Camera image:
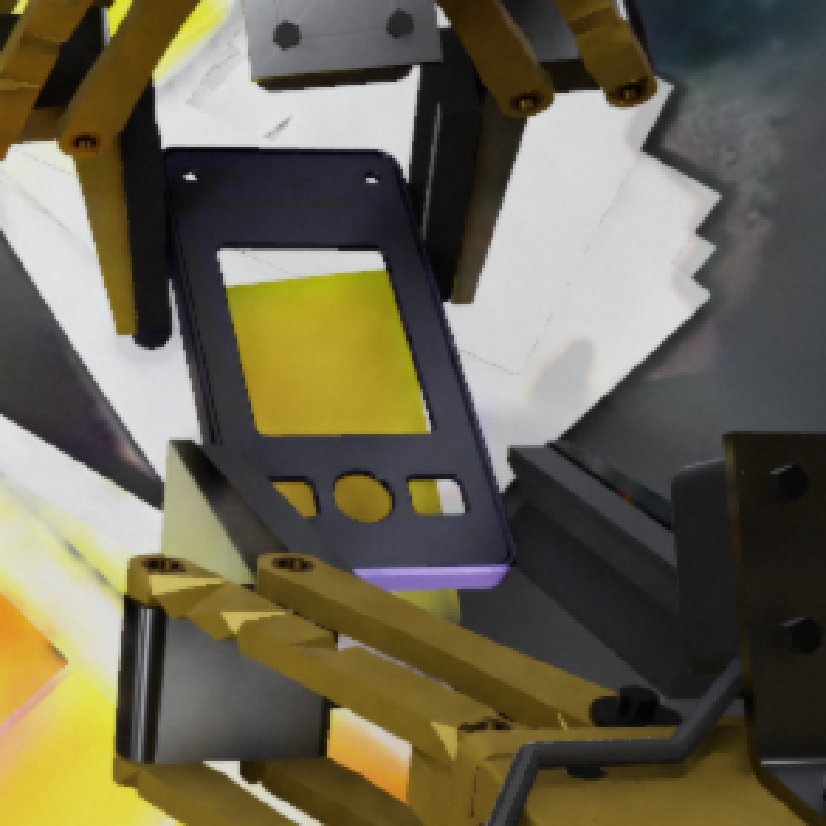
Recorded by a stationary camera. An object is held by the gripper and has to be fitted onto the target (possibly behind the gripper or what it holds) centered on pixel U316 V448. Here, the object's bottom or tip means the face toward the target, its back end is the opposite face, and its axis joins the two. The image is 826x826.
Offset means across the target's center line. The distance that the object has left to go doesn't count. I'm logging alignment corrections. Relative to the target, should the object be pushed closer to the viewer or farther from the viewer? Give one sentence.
It should be pushed closer to the viewer.

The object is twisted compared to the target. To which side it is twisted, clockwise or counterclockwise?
Counterclockwise

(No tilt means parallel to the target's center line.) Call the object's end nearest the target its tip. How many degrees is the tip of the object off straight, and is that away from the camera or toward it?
11°, toward the camera

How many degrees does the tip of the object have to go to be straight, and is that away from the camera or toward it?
11°, away from the camera

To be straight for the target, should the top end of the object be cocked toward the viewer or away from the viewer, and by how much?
Toward the viewer, 11°

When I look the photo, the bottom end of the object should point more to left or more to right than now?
right
